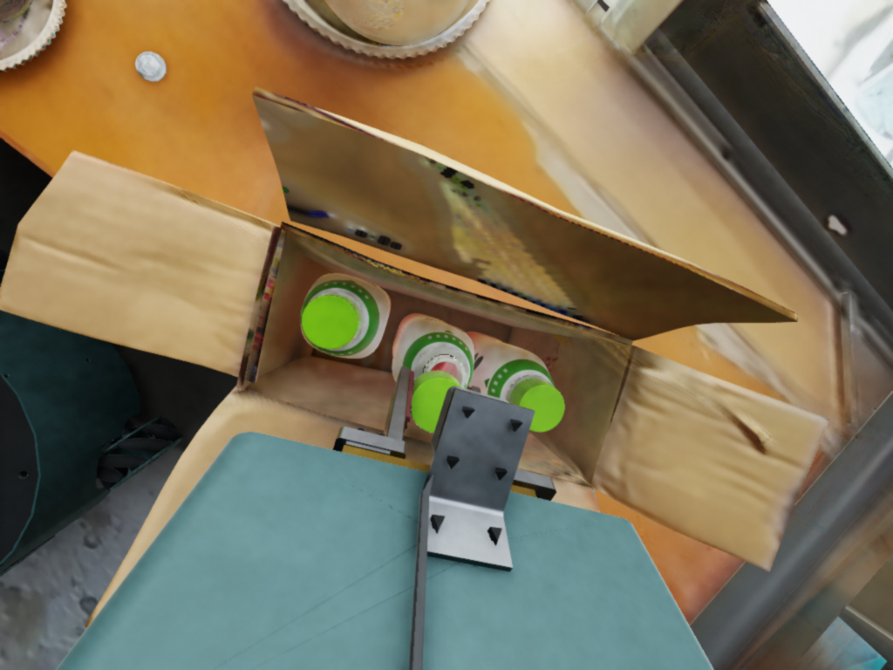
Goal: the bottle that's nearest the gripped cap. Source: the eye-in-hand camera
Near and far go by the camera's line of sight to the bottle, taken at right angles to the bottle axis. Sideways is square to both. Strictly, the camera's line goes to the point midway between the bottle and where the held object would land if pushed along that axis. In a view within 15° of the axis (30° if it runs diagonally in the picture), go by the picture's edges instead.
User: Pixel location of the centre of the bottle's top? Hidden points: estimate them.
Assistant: (445, 378)
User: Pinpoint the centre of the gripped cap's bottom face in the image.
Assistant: (435, 397)
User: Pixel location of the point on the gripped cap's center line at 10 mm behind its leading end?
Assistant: (437, 402)
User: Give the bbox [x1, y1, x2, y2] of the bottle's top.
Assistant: [425, 358, 465, 398]
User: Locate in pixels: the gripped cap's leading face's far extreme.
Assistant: (448, 421)
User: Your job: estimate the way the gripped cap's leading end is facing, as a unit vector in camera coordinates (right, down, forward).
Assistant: [-0.14, -0.10, 0.99]
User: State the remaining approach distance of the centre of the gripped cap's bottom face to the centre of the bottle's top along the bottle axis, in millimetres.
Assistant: Unclear when looking along the axis: probably 1 to 24 mm. A side view would help.
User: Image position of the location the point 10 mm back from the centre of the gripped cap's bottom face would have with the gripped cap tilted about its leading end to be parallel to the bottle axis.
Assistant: (437, 402)
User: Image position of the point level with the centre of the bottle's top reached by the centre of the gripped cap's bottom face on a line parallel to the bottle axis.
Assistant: (433, 393)
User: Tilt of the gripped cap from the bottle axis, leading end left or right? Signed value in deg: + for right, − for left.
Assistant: 0.2
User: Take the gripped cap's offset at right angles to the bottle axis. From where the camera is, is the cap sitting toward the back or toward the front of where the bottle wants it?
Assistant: back
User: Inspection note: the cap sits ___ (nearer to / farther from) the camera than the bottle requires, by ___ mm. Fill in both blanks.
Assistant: Farther from, 4 mm
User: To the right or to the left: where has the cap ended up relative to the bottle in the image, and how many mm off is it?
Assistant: To the left, 10 mm
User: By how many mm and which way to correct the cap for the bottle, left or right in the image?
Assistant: 10 mm right
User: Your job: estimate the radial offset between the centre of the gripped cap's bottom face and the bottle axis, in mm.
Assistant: 11
